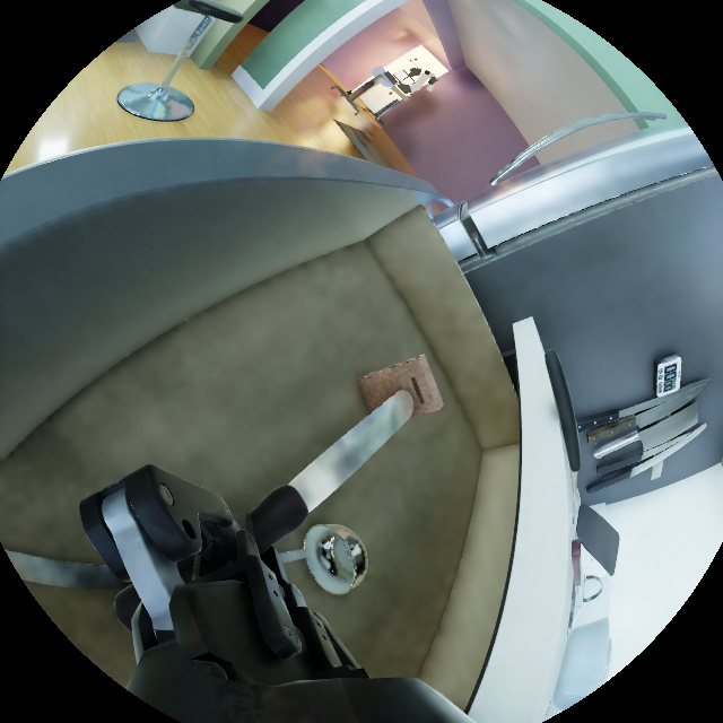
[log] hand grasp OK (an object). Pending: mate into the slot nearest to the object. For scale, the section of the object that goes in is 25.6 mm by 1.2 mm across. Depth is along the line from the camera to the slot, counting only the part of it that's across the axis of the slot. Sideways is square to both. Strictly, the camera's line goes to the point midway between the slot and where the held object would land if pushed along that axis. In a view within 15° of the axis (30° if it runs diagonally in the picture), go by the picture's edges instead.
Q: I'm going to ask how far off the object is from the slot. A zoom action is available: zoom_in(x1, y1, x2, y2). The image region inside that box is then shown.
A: zoom_in(330, 340, 450, 460)
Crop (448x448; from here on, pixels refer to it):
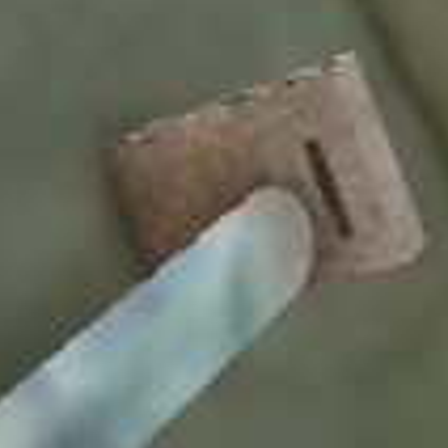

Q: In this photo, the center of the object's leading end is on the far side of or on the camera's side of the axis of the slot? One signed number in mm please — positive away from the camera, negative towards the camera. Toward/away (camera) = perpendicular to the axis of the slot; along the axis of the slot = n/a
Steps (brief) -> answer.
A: Leading end at [305, 214], slot at [329, 192]
Gap along the axis ≈ 1.1 mm
Pushed straight in, it lands at [307, 213]
Its miss has a component of 30.6 px away from the camera
Scale that way ≈ 3.28 px/mm
Offset = 30.6 / 3.28 = 9.3 mm
Answer: 9.3

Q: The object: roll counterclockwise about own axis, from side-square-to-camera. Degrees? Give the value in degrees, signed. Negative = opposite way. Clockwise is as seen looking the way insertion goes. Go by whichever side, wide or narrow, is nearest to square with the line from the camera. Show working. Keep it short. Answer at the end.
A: Across its leading end, its midline runs from [297, 194] to [314, 234]
Square to the camera, that would run from [290, 198] to [321, 231]
So it's rolled about 24° clockwise
Answer: -24

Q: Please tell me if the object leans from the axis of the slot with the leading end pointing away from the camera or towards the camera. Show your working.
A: If it were straight, the object would be seen about 32° from end-on
It's seen about 38° from end-on
Its rear end leans 38 - 32 = 6° away from the camera, so its leading end points towards the camera
Answer: towards
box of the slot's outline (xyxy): [303, 139, 356, 242]
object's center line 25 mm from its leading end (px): [259, 258]
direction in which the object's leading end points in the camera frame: [0.59, -0.33, 0.74]
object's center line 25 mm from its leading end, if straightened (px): [265, 252]
